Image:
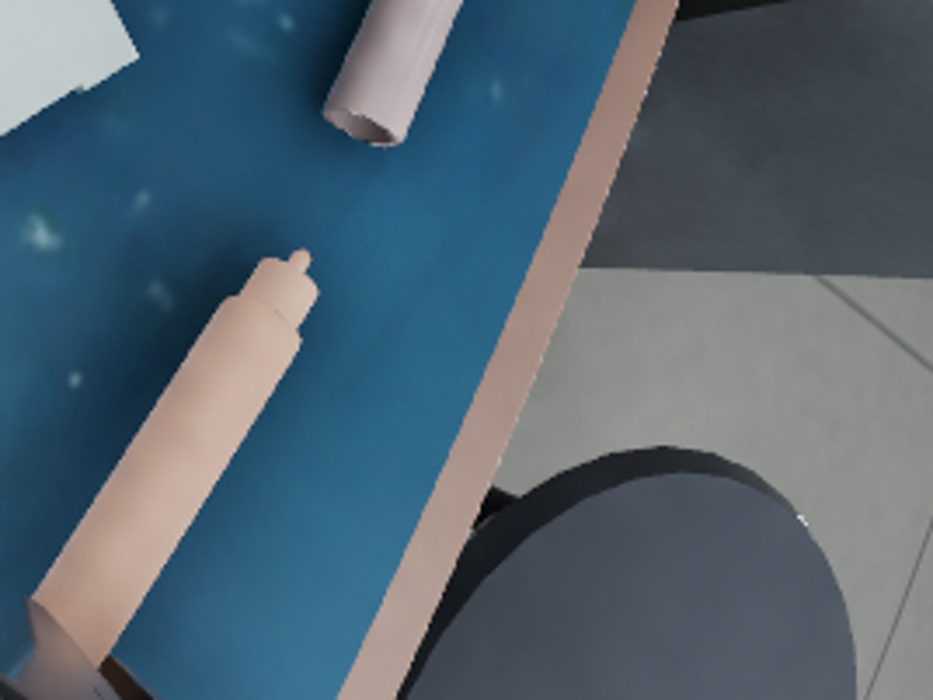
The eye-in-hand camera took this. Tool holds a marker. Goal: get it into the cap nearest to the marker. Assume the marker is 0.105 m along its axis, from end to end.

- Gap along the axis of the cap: 20.1 mm
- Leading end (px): (305, 251)
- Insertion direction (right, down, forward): [0.42, -0.91, 0.08]
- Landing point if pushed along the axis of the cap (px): (362, 123)
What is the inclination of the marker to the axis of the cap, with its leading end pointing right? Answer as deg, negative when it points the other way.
7
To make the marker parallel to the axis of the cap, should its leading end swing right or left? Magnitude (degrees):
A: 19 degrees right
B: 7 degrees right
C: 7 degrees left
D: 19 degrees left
C
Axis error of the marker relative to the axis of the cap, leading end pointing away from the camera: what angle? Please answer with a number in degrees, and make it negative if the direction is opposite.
13
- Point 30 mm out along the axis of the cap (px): (275, 319)
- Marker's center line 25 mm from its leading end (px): (213, 399)
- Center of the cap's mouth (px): (361, 127)
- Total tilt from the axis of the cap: 15 degrees
